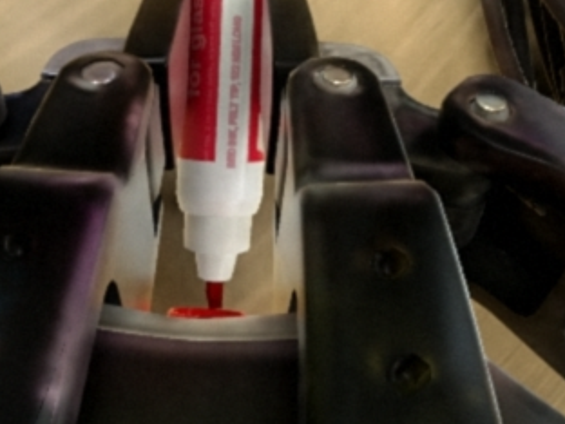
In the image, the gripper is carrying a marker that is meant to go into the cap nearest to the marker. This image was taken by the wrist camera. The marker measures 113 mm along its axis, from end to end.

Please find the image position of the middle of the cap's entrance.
(207, 313)
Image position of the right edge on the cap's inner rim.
(242, 314)
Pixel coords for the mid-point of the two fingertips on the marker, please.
(227, 9)
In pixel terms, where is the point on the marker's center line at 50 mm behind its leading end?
(225, 64)
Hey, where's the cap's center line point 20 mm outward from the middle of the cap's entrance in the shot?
(211, 218)
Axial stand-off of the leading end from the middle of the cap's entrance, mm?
1 mm
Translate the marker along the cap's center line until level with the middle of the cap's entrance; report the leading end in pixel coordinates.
(213, 313)
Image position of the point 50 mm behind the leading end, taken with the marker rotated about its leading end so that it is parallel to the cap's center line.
(222, 77)
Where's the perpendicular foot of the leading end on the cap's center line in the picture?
(207, 306)
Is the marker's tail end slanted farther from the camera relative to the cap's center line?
No
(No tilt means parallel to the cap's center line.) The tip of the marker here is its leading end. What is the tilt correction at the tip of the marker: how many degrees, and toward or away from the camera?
15° toward the camera
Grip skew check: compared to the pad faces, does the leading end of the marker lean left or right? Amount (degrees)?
Left, 1 deg
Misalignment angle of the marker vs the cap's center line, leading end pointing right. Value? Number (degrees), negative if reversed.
-1
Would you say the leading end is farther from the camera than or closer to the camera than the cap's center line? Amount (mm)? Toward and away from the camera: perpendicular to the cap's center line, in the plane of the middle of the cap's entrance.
Can't tell exactly from this view: somewhere between 2 mm closer and 12 mm farther. I'd look again from closer, or from another side.
